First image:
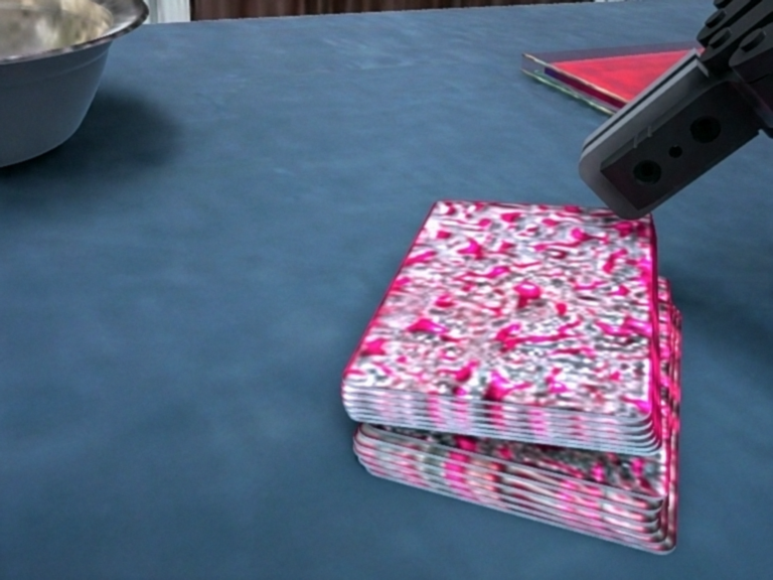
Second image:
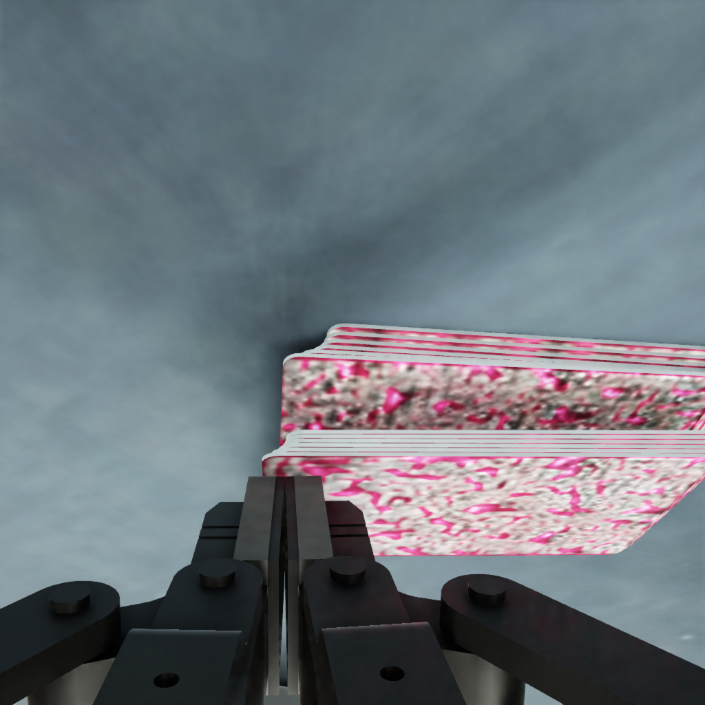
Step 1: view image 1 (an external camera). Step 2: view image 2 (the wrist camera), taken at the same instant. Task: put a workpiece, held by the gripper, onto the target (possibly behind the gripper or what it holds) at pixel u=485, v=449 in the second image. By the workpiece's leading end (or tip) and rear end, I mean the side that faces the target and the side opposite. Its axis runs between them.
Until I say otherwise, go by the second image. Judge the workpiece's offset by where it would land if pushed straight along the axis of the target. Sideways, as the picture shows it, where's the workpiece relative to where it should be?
Too far left
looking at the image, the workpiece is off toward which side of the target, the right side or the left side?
the left side
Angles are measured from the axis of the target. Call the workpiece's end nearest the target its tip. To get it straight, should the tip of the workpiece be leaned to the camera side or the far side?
Lean it 7° to the far side.
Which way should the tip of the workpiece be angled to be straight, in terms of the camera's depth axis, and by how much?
Away from the camera, 7°
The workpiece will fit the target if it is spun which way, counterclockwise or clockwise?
clockwise
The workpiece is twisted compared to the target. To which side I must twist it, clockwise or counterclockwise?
Clockwise
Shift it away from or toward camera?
Toward
